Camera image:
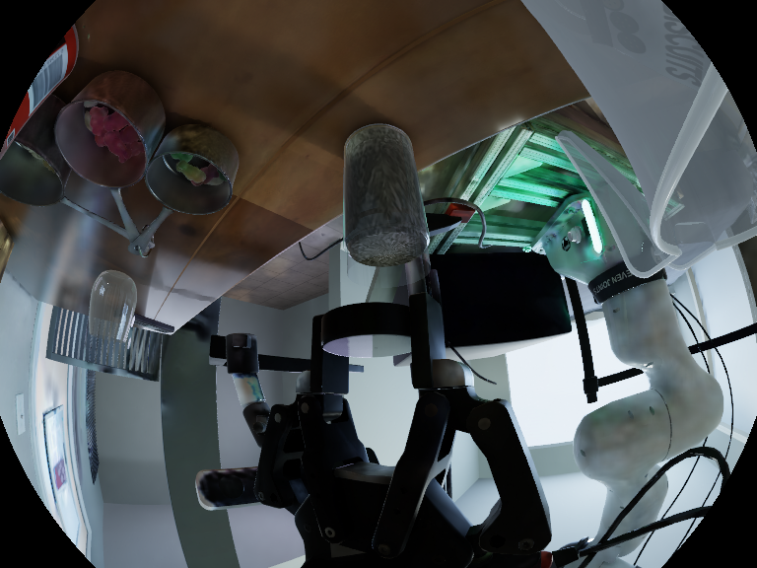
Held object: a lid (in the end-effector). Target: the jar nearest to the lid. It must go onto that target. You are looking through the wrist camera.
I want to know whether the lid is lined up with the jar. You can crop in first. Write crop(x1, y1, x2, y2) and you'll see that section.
crop(280, 180, 480, 380)
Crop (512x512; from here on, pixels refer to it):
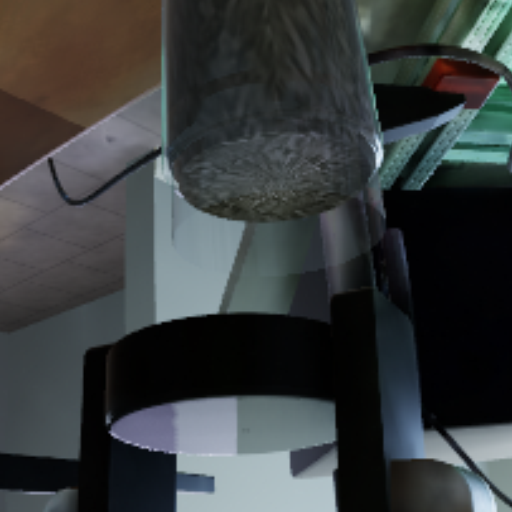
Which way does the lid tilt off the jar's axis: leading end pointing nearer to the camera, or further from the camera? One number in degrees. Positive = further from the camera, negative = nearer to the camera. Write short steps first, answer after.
If it were straight, the lid would be seen about 77° from end-on
It's seen about 71° from end-on
Its back end leans 77 - 71 = 6° nearer to the camera, so its leading end points further from the camera
So: +6
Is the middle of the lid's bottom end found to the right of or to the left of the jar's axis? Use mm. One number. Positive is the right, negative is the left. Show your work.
Leading end at (235, 361), jar at (275, 182)
Gap along the axis ≈ 34.9 mm
Pushed straight on, it lands at (225, 183)
Its miss has a component of 49.5 px to the left
Scale that way ≈ 5.18 px/mm
Offset = 49.5 / 5.18 = 9.6 mm
So: -9.6
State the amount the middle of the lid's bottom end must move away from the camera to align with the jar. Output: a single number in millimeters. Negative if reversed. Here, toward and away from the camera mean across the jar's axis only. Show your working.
Leading end at (235, 361), jar at (275, 182)
Gap along the axis ≈ 34.9 mm
Pushed straight on, it lands at (225, 183)
Its miss has a component of 2.3 px nearer to the camera
Scale that way ≈ 2.4 px/mm
Offset = 2.3 / 2.4 = 1.0 mm
So: +1.0
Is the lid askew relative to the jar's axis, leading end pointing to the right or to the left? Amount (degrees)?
Right, 1°
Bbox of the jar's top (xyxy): [177, 130, 371, 222]
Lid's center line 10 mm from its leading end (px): (237, 417)
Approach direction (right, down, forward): [-0.06, -0.93, 0.35]
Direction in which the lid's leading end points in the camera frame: [-0.04, -0.89, 0.45]
